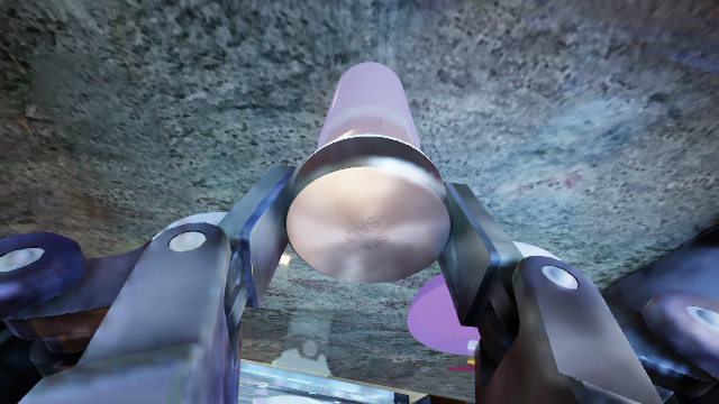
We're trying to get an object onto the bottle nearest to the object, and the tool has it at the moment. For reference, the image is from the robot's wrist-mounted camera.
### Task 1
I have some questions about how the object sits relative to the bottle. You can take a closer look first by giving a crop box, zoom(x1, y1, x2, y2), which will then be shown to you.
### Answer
zoom(210, 40, 450, 280)
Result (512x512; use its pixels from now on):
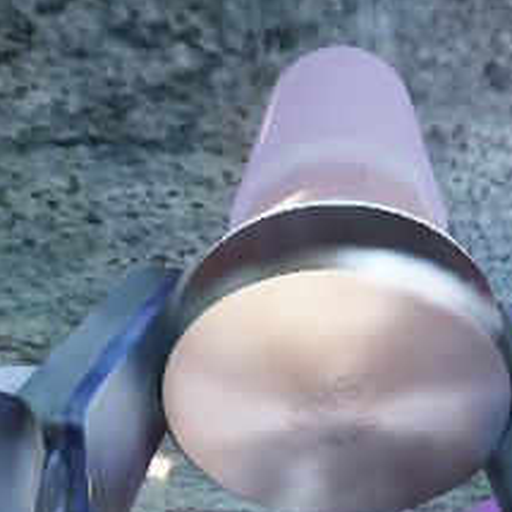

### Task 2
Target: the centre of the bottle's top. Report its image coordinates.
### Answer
(336, 289)

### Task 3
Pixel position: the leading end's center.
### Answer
(335, 346)

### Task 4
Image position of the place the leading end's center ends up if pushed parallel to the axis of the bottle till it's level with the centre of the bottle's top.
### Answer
(337, 267)

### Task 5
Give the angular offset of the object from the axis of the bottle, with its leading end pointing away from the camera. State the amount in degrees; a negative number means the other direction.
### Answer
0

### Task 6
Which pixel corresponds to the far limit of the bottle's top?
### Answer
(335, 371)

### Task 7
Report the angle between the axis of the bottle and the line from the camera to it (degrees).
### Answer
34 degrees

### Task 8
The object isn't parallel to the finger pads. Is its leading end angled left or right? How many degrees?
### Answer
Left, 1 degree

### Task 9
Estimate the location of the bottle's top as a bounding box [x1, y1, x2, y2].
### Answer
[228, 187, 446, 370]

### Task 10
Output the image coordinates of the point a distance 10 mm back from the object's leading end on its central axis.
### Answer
(335, 395)

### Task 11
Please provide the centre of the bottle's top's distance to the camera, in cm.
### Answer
10.1 cm

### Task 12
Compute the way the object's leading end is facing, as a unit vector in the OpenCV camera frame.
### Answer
[0.03, -0.63, 0.78]

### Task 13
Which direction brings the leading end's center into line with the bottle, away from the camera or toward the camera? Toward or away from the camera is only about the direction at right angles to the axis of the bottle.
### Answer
Away

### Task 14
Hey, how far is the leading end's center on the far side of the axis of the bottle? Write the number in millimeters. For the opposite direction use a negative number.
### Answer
-4.6

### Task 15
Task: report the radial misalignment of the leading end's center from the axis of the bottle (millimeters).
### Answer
4.6 mm
